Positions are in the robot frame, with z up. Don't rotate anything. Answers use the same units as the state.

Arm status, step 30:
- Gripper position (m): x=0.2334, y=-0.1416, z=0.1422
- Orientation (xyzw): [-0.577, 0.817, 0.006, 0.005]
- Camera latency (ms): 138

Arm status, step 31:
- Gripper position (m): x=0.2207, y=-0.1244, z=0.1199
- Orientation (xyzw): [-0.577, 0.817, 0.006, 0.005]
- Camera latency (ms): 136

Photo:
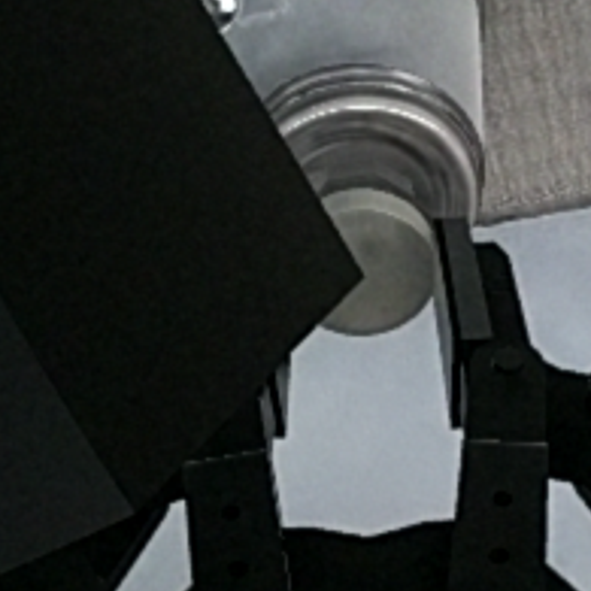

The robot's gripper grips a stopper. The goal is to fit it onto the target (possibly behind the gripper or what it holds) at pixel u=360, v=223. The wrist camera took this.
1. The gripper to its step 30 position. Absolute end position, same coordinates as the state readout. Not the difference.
x=0.2334, y=-0.1416, z=0.1422
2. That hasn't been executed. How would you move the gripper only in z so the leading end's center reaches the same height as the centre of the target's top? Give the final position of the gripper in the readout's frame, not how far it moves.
x=0.2207, y=-0.1244, z=0.1144
